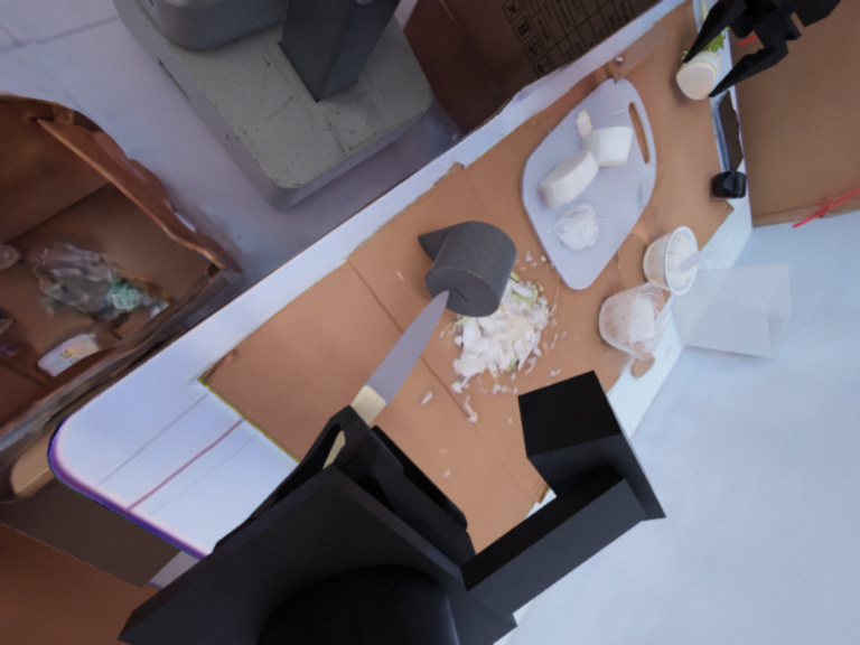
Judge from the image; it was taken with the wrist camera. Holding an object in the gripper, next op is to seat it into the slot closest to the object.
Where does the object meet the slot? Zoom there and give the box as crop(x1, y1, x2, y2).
crop(390, 250, 510, 370)
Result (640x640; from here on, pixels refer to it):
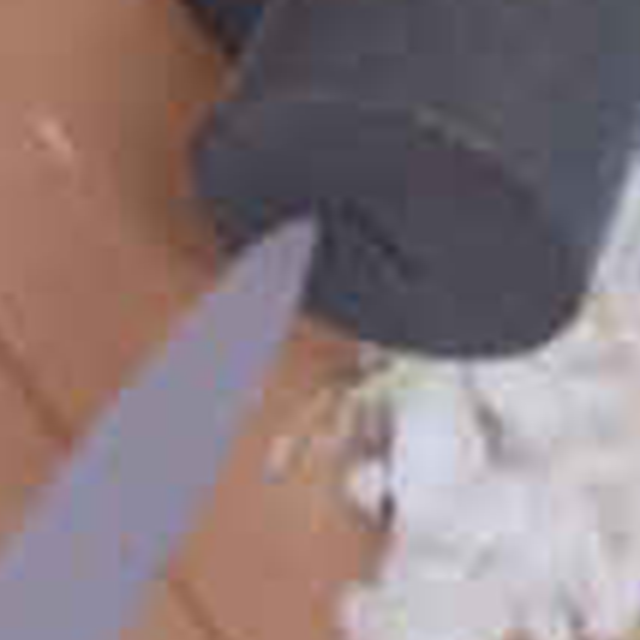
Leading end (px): (313, 220)
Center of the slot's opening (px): (380, 239)
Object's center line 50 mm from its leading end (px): (146, 462)
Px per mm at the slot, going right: 6.6
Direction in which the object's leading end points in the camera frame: [0.48, -0.71, 0.52]
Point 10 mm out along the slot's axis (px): (357, 291)
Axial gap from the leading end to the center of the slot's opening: 3.4 mm
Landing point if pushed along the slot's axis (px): (321, 203)
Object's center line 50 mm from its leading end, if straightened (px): (180, 499)
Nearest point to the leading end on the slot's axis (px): (372, 257)
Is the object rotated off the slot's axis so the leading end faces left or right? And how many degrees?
Right, 7°
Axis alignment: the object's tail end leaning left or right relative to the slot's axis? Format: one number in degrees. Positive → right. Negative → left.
-7
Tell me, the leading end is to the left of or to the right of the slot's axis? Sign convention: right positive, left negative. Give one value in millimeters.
-10.5
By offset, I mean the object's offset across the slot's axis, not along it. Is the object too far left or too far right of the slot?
left
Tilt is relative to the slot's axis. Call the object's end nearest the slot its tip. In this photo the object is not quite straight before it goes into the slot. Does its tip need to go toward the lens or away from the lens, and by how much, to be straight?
Toward the lens, 6°
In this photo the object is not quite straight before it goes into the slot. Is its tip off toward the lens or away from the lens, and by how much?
Away from the lens, 6°
